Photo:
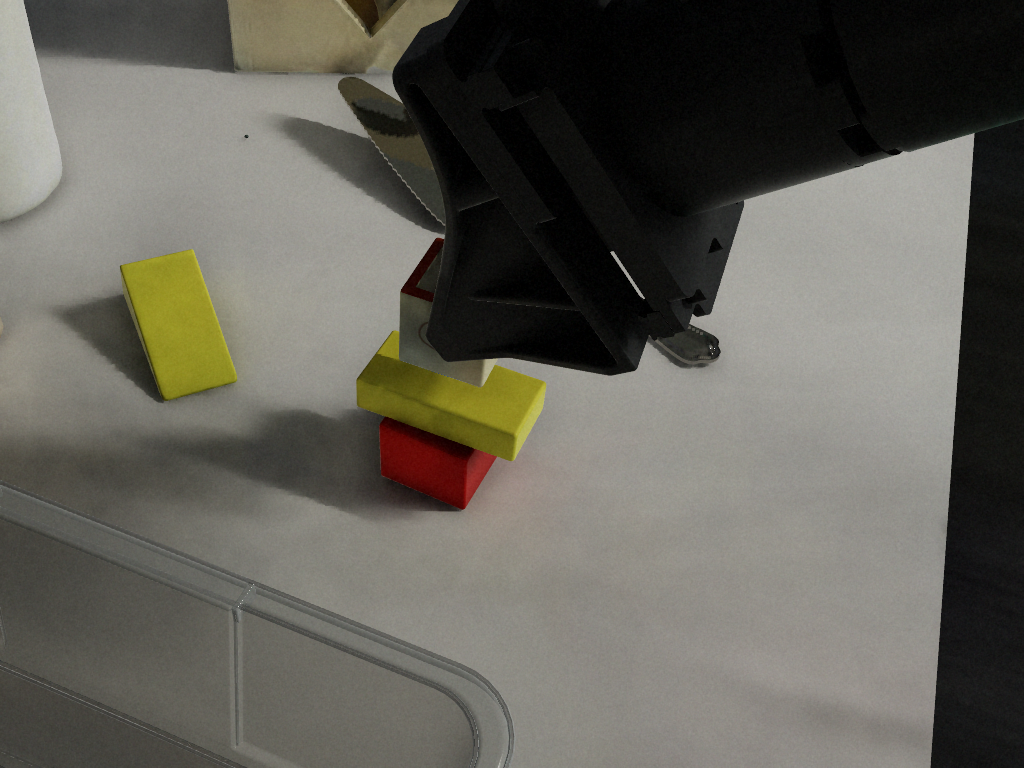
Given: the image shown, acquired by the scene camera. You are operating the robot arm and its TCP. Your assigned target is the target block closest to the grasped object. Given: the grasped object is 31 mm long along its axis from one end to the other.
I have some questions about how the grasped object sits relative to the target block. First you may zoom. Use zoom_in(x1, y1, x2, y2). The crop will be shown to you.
zoom_in(220, 170, 570, 520)
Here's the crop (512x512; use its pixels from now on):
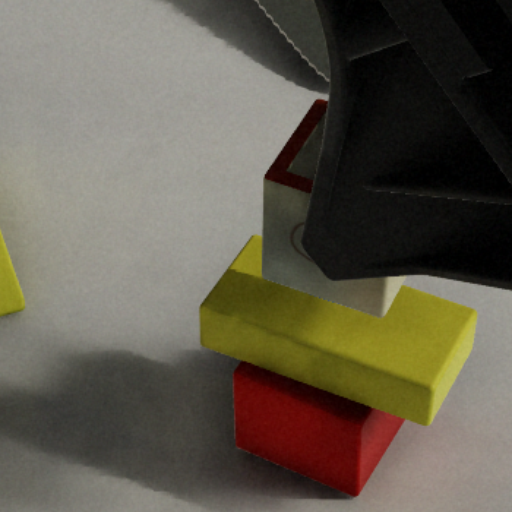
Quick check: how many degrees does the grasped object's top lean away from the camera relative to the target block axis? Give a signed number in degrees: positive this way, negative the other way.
0
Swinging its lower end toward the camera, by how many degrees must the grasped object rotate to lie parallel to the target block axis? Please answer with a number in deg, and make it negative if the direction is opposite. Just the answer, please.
0
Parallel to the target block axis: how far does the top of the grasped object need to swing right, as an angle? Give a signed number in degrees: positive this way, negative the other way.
-1
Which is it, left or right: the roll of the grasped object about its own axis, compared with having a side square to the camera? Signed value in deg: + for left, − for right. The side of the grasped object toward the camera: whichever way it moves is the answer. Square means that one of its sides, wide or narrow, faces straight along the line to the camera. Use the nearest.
+18
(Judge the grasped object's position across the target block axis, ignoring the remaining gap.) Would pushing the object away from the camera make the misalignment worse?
No
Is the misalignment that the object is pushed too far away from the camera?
No
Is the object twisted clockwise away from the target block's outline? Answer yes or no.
No
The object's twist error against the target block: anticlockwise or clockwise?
The twist error is anticlockwise.
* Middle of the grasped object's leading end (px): (346, 257)
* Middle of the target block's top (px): (340, 307)
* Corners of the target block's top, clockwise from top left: (253, 229), (479, 308), (434, 390), (198, 305)
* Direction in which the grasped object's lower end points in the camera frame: [-0.10, 0.69, 0.72]
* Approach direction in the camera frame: [-0.08, 0.69, 0.72]
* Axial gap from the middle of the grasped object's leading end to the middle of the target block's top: 19.1 mm
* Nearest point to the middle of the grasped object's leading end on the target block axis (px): (343, 249)
